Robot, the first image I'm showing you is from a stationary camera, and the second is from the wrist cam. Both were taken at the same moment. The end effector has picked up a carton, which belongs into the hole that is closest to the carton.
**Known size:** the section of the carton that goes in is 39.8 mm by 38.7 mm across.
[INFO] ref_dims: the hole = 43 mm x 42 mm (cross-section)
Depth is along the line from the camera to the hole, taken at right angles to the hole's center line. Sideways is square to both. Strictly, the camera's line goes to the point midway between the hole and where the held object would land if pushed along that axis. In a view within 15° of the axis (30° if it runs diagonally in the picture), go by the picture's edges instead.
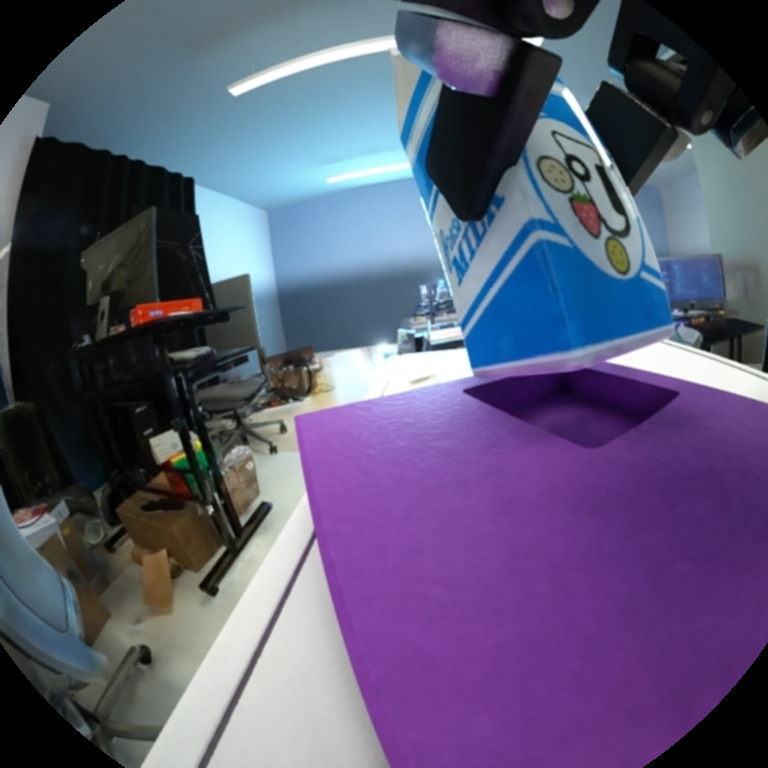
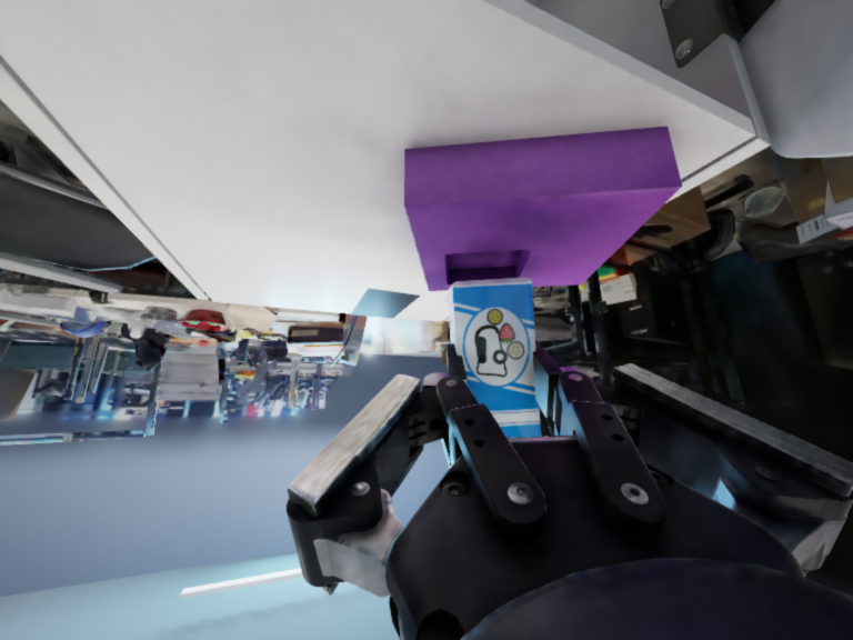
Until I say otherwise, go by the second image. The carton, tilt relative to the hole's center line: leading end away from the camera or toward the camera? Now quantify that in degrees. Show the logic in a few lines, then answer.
If it were straight, the carton would be seen about 69° from end-on
It's seen about 85° from end-on
Its back end leans 85 - 69 = 16° away from the camera, so its leading end points toward the camera
Answer: toward, 16 deg

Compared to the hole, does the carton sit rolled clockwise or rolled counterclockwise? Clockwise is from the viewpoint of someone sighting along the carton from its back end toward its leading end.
clockwise

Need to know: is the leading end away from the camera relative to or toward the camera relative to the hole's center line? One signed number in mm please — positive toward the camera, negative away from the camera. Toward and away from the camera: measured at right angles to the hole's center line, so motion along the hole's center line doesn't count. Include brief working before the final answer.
The second image: leading end at (485, 283), hole at (484, 269)
The first image: leading end at (574, 359), hole at (573, 391)
Let g be the gap along the axis, d the offset away from the second image's camera, and s the offset to the right in the second image
s ≈ -0.1 mm
In the second image it looks 7.3 mm out along the axis: 0.92 g + 0.39 d = 7.3
In the first image it looks -0.2 mm across the axis (right is positive): -0.84 d - 0.54 s = -0.2
Solving: g = 7.8 mm, d = 0.3 mm
Answer: -0.3

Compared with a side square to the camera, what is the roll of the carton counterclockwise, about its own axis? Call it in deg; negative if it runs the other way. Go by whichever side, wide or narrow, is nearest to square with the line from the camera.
-11

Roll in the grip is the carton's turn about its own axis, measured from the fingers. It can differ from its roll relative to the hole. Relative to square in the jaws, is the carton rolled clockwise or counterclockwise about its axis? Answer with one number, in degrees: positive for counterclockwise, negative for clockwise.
-1
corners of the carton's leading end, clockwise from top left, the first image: (471, 380), (573, 352), (678, 336), (575, 372)
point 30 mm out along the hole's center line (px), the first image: (570, 262)
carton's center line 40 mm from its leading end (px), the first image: (525, 201)
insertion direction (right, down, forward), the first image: [0.13, 0.96, 0.26]
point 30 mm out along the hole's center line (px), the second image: (487, 323)
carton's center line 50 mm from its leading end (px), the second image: (490, 376)
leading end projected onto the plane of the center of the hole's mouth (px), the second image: (484, 269)
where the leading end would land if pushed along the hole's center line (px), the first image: (573, 391)
